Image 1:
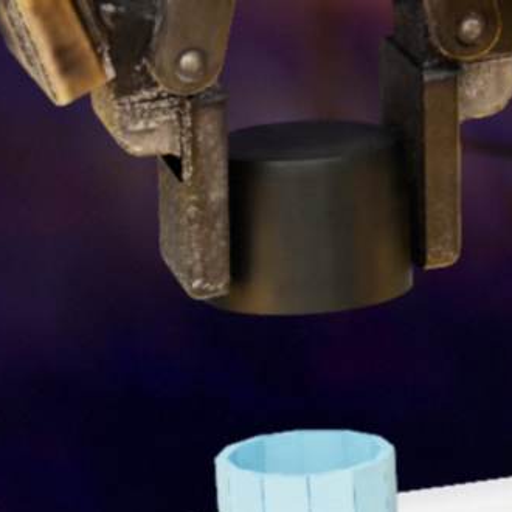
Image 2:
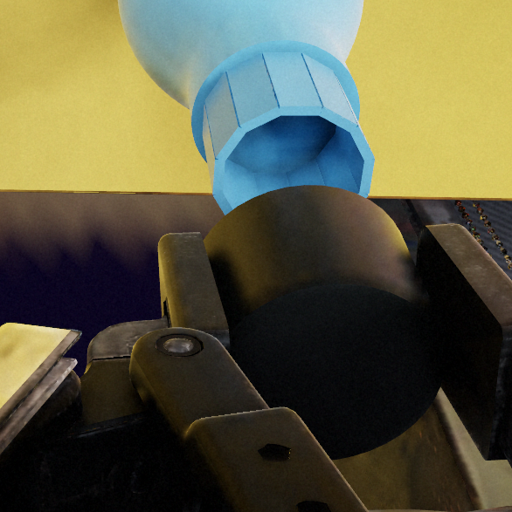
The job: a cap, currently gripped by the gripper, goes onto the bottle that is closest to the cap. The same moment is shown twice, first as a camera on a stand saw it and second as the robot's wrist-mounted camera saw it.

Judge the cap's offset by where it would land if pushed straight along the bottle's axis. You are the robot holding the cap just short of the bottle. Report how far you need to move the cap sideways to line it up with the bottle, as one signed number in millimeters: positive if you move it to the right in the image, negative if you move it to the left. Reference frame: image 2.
+4.1 mm
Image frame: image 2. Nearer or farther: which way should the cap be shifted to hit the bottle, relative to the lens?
Nearer
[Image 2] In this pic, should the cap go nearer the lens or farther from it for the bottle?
Nearer
